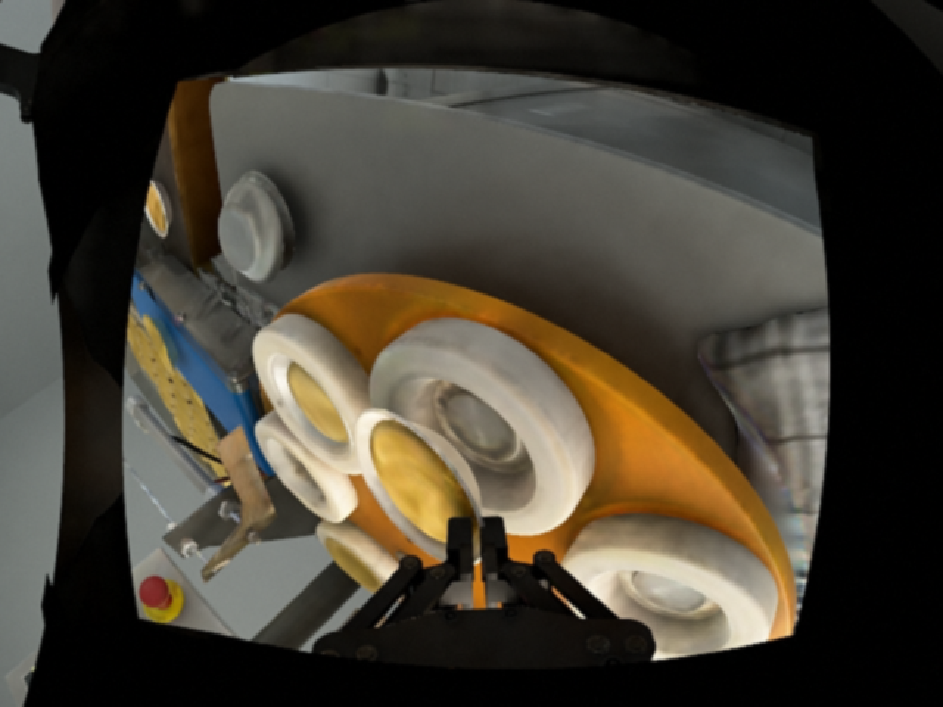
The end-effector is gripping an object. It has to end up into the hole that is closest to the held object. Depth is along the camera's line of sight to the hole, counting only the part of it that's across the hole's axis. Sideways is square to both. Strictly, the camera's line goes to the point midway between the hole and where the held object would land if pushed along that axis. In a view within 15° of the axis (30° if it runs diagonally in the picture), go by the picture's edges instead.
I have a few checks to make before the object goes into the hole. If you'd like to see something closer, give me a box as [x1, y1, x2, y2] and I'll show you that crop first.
[330, 300, 590, 560]
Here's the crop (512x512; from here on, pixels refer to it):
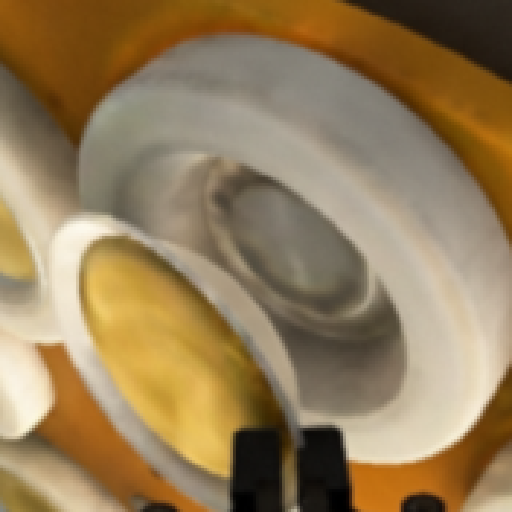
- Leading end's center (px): (213, 342)
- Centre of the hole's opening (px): (259, 296)
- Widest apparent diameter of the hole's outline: 335 px
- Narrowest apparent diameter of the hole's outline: 178 px
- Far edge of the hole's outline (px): (205, 352)
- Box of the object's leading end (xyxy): [133, 239, 303, 437]
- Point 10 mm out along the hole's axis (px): (230, 326)
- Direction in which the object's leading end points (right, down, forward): [0.66, -0.39, 0.64]

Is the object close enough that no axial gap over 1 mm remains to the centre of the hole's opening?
No
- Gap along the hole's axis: 12 mm
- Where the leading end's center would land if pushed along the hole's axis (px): (247, 307)

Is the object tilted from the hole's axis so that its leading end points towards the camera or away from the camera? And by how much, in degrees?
Away, 1°

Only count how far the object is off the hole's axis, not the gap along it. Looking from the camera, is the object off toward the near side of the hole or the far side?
Far side

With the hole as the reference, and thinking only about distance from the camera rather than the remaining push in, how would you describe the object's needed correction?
Closer to the camera

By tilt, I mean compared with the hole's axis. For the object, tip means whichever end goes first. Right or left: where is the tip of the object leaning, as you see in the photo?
right
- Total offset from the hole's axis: 7 mm
